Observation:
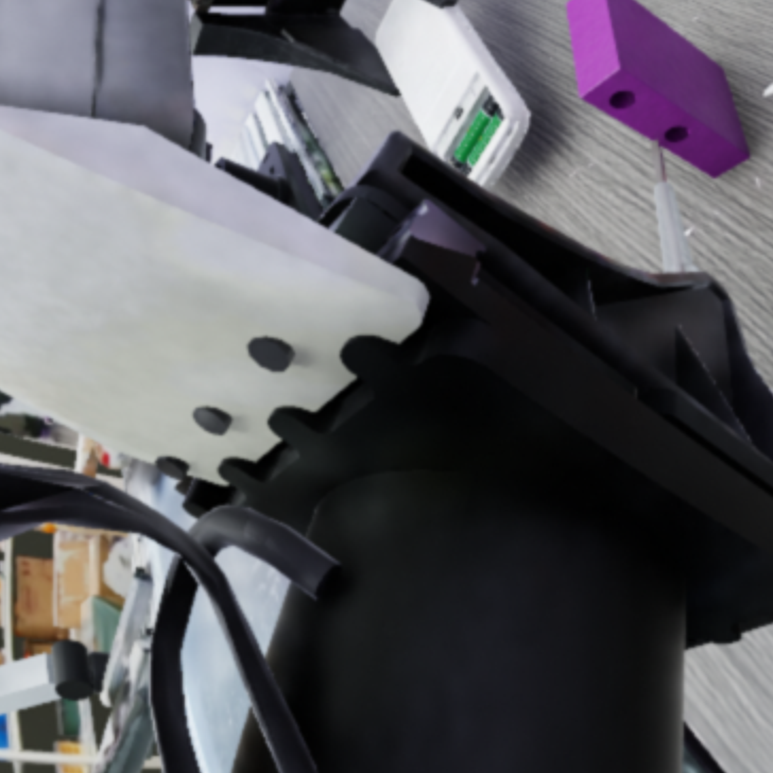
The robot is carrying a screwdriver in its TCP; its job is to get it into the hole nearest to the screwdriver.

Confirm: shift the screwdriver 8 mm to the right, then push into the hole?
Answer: Not yet. Swing the screwdriver's back end 12° further from the camera, pivoting on its leading end. Then make that move, and push it straight in.

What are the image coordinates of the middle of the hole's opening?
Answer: [676, 134]

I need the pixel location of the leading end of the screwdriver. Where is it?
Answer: [654, 141]

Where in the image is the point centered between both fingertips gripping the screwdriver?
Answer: [664, 282]

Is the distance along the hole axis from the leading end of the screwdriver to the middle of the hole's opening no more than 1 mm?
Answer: yes

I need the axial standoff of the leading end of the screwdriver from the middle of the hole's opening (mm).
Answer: 1 mm

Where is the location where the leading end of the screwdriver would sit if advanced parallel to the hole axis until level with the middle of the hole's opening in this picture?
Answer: [653, 139]

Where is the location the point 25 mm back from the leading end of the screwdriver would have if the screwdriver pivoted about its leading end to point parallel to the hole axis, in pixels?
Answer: [667, 202]
